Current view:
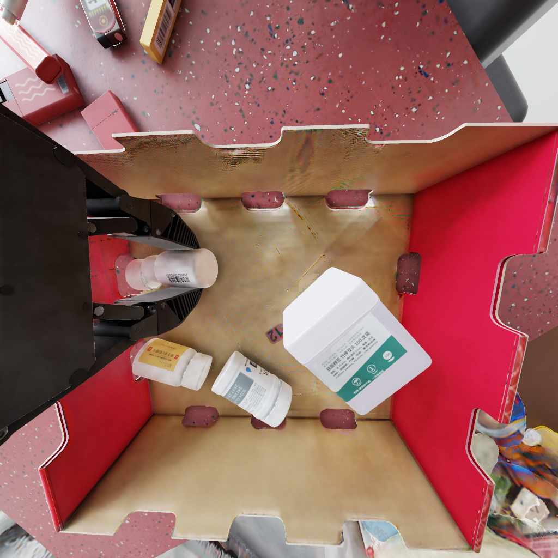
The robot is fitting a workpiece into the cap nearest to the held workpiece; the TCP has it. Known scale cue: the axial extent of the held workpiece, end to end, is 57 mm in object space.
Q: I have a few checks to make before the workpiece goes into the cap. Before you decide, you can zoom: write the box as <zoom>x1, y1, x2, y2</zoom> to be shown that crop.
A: <zoom>90, 190, 240, 340</zoom>
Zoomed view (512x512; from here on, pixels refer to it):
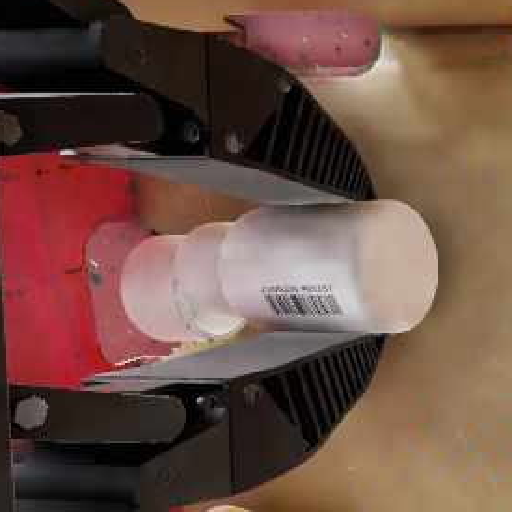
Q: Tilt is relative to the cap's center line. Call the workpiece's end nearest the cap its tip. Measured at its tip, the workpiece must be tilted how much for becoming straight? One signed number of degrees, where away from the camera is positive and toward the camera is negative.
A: -12°
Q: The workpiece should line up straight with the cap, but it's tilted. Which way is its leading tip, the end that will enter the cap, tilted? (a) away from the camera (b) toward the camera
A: a
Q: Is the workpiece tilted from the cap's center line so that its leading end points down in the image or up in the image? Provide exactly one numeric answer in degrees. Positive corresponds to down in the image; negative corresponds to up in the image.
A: 0
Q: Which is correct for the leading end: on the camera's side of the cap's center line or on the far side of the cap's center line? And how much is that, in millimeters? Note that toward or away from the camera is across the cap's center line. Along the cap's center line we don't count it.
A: 3.0 mm to the camera's side
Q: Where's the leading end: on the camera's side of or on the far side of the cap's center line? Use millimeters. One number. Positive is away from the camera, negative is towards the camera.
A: -3.0
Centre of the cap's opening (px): (218, 287)
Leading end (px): (220, 270)
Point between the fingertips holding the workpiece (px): (339, 268)
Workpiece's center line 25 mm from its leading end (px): (296, 268)
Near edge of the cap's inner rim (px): (181, 288)
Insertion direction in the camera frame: [-1.00, 0.01, 0.04]
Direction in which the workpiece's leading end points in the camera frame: [-0.97, 0.00, 0.24]
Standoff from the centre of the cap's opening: 3.1 mm
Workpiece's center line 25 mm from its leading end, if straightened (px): (309, 268)
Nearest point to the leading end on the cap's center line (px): (229, 287)
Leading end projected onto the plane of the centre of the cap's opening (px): (210, 270)
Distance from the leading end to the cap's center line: 5.6 mm
